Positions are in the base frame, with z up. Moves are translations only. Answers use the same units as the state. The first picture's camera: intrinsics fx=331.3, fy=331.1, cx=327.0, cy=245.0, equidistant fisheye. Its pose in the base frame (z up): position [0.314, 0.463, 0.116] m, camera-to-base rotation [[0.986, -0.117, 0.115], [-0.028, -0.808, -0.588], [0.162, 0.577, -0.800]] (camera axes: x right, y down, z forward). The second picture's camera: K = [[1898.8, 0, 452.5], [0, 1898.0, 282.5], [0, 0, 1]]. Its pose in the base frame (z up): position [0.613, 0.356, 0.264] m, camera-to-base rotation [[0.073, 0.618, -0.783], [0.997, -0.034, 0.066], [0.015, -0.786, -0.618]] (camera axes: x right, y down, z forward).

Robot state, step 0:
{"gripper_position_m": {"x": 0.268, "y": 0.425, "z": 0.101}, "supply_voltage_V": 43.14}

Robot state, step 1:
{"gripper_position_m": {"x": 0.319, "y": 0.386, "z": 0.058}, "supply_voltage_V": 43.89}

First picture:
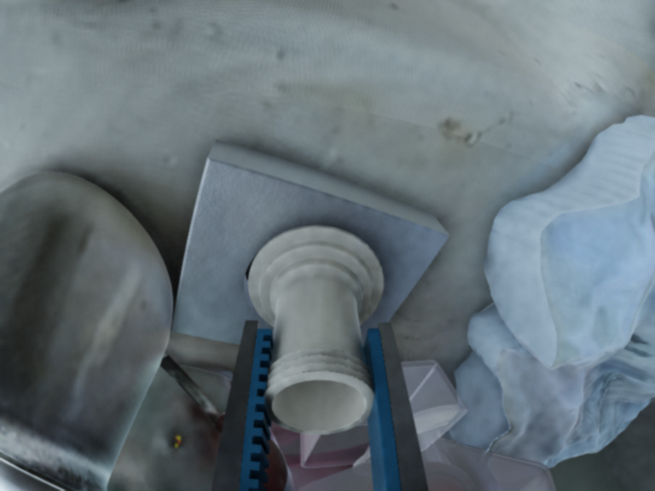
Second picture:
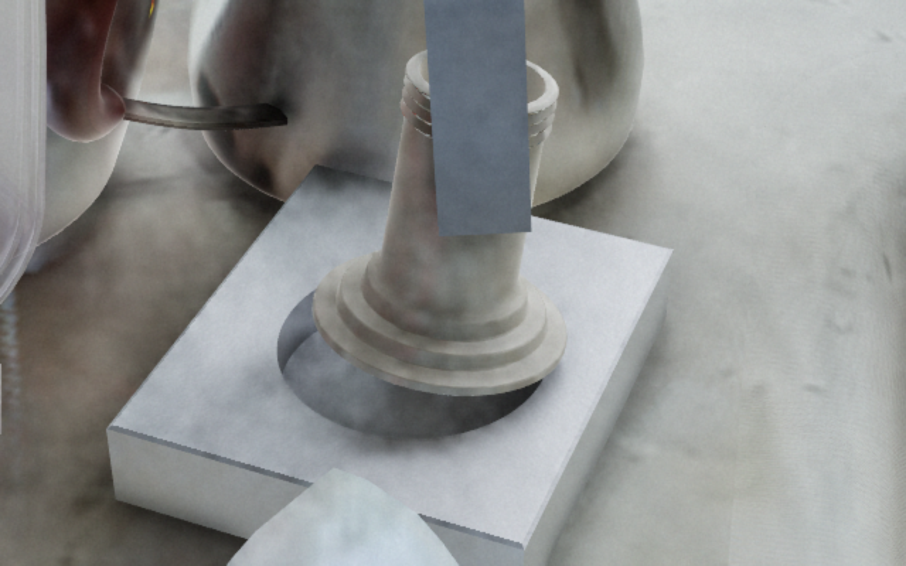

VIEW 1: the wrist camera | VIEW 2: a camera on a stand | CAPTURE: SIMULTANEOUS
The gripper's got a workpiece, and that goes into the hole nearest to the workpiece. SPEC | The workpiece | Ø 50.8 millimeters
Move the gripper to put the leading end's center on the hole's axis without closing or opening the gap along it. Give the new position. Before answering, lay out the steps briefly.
Now at {"x": 0.319, "y": 0.386, "z": 0.058}
Move by {"x": -0.001, "y": -0.005, "z": 0.000}
x: 0.319 - 0.001 = 0.318
y: 0.386 - 0.005 = 0.381
z: 0.058 + 0.000 = 0.058
Answer: {"x": 0.318, "y": 0.381, "z": 0.058}
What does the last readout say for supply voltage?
43.89 V
